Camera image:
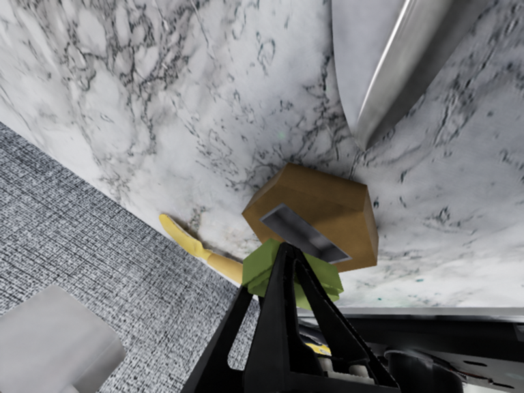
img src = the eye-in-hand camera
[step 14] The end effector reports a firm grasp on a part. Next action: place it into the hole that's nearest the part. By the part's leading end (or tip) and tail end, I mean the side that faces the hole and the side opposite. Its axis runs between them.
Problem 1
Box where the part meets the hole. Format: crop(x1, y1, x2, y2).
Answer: crop(220, 160, 400, 340)
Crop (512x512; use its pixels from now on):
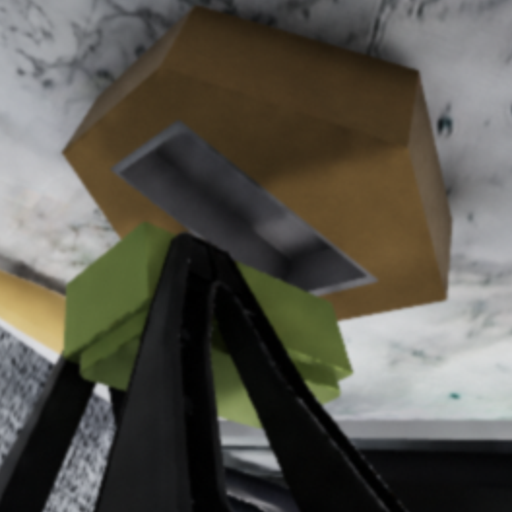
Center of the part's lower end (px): [203, 293]
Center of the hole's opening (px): [237, 222]
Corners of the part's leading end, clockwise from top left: [65, 283], [144, 219], [332, 302], [247, 348]
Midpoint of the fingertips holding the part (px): [152, 282]
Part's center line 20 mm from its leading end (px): [214, 372]
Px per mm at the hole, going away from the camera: 2.0
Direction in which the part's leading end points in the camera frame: [-0.03, -0.68, 0.74]
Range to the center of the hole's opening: 17.3 cm
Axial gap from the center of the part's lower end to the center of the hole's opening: 23.3 mm
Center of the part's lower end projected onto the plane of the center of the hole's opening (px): [229, 221]
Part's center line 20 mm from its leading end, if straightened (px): [176, 367]
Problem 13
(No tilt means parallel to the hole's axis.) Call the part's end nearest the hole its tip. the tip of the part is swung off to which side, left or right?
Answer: left
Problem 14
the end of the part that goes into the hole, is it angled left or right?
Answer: left
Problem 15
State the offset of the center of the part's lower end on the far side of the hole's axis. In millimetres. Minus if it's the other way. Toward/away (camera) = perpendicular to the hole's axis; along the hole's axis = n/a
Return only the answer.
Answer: +1.0
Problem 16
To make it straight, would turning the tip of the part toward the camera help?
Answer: Yes
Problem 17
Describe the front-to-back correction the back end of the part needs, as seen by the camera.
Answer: Leaning away from the camera
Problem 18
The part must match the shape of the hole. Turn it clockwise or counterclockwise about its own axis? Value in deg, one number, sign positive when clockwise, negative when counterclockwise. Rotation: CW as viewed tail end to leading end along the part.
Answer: -4
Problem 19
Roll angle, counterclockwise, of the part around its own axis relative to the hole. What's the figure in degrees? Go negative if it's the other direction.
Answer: -4
